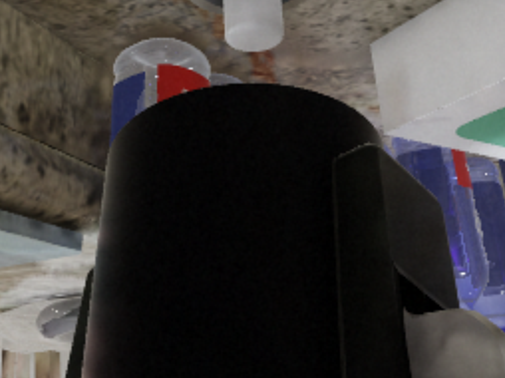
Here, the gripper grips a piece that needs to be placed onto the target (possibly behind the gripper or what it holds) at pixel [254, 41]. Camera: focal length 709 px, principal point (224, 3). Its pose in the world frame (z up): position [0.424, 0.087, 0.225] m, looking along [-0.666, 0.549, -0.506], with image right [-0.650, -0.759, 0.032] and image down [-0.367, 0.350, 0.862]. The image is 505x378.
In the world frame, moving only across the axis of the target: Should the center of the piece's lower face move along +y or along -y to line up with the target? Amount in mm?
-y, 3.7 mm

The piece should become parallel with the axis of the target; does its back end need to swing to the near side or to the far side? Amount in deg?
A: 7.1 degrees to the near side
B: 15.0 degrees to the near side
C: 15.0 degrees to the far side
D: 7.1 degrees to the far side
C

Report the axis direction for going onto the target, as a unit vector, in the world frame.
[0.00, 0.00, -1.00]

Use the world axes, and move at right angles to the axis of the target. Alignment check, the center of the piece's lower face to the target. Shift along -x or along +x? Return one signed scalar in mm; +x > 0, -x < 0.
-0.2

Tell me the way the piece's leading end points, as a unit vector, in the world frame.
[-0.21, 0.16, -0.97]

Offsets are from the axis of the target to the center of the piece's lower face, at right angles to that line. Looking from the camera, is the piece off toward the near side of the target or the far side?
Far side

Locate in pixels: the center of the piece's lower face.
(245, 168)

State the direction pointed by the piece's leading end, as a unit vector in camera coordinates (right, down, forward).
[-0.01, -0.70, 0.71]

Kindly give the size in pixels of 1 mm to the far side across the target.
2.3

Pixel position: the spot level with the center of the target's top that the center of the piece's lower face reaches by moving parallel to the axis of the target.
(240, 46)

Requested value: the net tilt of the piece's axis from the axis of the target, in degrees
15.0 degrees
